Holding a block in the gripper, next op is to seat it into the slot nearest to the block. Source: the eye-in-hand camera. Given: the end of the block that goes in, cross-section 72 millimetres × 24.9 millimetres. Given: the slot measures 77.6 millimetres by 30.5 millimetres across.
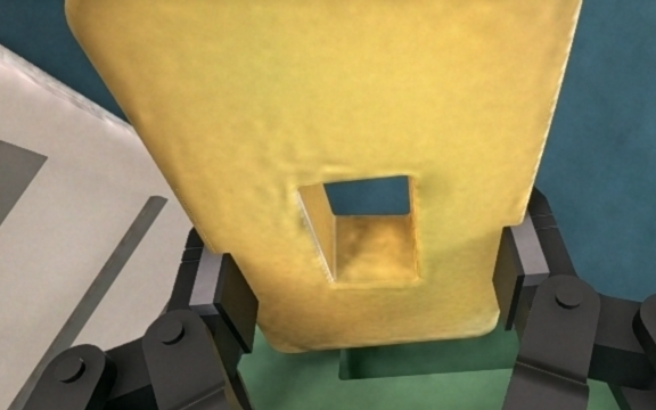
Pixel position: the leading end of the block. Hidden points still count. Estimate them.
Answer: [382, 314]

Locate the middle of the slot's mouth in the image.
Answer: [448, 343]

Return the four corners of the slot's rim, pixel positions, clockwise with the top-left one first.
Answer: [342, 325], [543, 311], [573, 364], [338, 380]

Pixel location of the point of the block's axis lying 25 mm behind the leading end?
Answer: [375, 273]

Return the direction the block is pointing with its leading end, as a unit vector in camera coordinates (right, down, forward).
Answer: [0.07, 0.56, 0.83]

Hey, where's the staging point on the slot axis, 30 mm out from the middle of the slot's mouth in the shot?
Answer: [449, 270]

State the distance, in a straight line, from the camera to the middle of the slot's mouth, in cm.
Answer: 17.0 cm

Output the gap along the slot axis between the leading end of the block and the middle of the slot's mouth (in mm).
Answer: 14.5

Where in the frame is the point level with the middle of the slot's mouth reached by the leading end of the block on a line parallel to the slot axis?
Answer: [385, 347]

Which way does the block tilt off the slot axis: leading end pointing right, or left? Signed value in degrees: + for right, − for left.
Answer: 0

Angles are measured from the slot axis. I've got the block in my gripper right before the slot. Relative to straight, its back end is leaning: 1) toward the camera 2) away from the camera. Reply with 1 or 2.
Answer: 1

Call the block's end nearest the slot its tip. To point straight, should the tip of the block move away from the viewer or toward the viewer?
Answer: toward

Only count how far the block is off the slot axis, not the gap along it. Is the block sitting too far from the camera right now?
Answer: No

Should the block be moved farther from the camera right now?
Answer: Yes

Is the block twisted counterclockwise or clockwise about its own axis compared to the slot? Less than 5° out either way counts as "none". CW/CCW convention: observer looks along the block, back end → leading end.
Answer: none

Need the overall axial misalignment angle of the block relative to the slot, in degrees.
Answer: 26
